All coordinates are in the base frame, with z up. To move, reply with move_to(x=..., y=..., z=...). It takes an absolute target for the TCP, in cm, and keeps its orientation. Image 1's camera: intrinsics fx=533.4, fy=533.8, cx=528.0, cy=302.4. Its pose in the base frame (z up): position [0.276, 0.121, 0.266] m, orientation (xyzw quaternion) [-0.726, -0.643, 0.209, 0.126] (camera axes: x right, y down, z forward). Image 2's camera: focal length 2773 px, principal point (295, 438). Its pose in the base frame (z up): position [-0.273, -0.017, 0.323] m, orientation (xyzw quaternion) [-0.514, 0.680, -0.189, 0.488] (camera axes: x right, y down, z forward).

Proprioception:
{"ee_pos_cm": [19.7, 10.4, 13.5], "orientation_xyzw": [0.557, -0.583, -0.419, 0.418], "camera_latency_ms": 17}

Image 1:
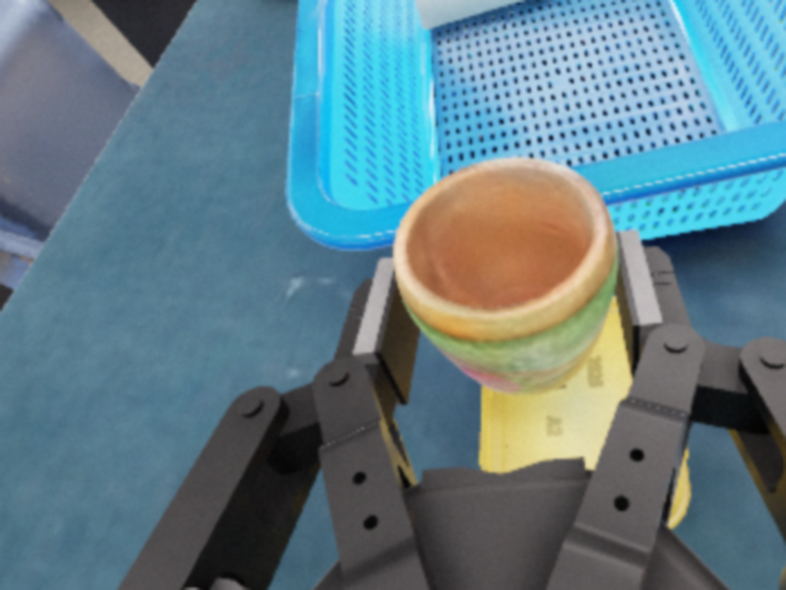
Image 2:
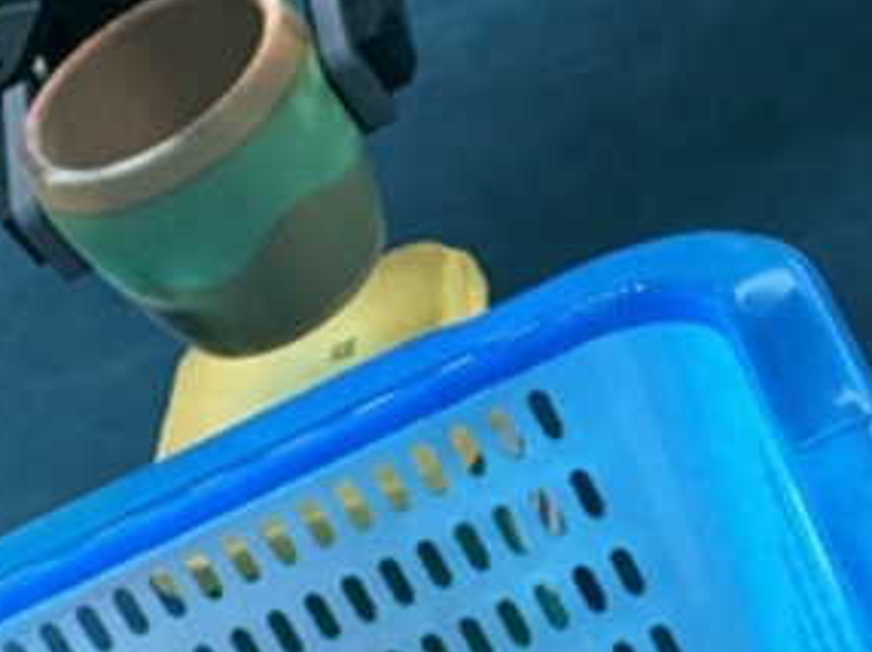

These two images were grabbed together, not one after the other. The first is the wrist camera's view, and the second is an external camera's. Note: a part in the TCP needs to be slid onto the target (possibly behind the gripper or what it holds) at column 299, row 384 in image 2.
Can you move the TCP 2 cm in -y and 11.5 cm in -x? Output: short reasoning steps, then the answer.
Now at [19.7, 10.4, 13.5]
Move by [-11.5, -2.0, 0.0]
x: 19.7 - 11.5 = 8.2
y: 10.4 - 2.0 = 8.4
z: 13.5 + 0.0 = 13.5
Answer: move_to(x=8.2, y=8.4, z=13.5)
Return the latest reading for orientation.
[0.557, -0.583, -0.419, 0.418]
